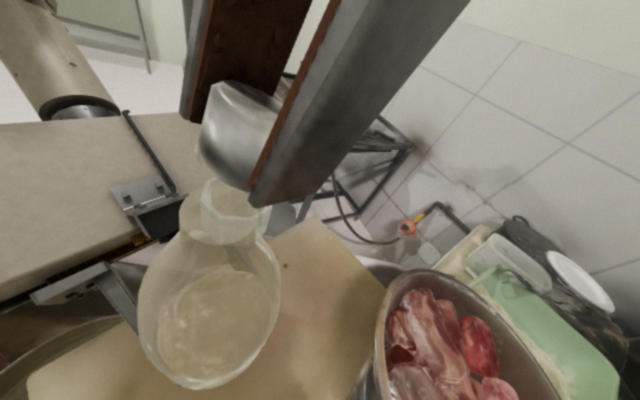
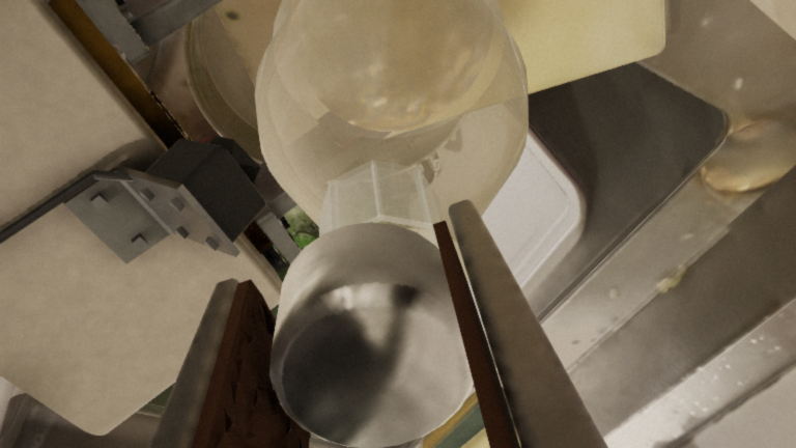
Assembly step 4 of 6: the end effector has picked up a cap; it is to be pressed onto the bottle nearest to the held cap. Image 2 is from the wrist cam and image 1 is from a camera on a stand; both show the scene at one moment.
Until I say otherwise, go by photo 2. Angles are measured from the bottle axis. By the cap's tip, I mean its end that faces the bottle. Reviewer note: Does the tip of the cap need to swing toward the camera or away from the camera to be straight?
The tip needs to swing 15° toward the camera.

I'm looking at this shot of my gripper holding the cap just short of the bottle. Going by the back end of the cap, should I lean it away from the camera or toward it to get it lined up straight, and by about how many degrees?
Away from the camera, 15°

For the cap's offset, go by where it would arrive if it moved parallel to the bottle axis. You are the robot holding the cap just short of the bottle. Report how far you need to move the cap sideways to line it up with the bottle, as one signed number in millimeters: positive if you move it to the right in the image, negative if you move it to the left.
+3.5 mm

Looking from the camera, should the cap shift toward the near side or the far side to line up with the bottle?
Far side
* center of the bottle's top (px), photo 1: [239, 193]
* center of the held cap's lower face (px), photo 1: [247, 163]
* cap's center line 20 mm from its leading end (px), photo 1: [270, 108]
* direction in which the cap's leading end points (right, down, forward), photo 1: [-0.53, 0.69, 0.49]
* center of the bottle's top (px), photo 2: [386, 265]
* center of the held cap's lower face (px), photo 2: [370, 301]
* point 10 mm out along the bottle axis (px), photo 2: [391, 306]
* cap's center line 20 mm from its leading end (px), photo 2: [375, 380]
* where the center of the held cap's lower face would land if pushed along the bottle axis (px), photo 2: [366, 256]
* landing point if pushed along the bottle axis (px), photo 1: [244, 186]

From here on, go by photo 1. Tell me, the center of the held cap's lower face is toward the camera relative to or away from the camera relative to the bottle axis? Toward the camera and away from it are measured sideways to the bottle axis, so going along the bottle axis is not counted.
away

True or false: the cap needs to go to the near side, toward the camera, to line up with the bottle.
True
